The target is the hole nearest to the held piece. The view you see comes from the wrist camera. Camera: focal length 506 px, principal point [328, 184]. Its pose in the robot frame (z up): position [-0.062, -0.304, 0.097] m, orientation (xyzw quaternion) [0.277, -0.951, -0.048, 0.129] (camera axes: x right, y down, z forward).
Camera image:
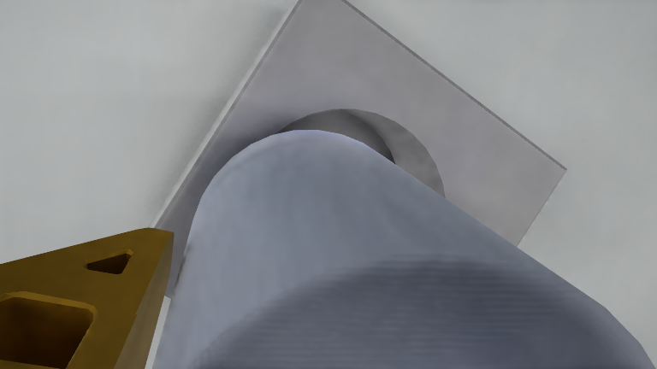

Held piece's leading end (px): [307, 242]
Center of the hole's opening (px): [343, 220]
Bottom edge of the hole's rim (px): [343, 323]
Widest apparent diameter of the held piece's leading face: 224 px
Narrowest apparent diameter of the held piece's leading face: 216 px
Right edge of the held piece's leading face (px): [416, 237]
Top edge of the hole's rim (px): [344, 108]
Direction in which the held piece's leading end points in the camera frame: [-0.13, -0.12, 0.99]
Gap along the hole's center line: 9.0 mm
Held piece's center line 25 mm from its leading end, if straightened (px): [329, 274]
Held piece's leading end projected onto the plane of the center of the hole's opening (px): [301, 233]
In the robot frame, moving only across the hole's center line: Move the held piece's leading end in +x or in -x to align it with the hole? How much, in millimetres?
8.2 mm -x
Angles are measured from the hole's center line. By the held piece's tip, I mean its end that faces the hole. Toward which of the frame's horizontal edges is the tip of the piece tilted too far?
Toward the bottom edge
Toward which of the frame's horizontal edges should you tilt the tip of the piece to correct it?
Toward the top edge
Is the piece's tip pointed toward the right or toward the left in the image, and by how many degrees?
Toward the right, 5°
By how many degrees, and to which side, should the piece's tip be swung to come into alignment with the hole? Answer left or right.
5 degrees, left
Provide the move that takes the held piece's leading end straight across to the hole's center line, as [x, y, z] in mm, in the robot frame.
[-8.2, -9.1, 0.0]
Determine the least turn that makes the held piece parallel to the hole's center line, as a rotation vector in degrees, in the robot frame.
[1, -6, 0]
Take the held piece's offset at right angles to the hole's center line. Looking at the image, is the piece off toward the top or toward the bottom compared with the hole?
It's off toward the bottom of the image.
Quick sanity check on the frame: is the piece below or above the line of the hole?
Below
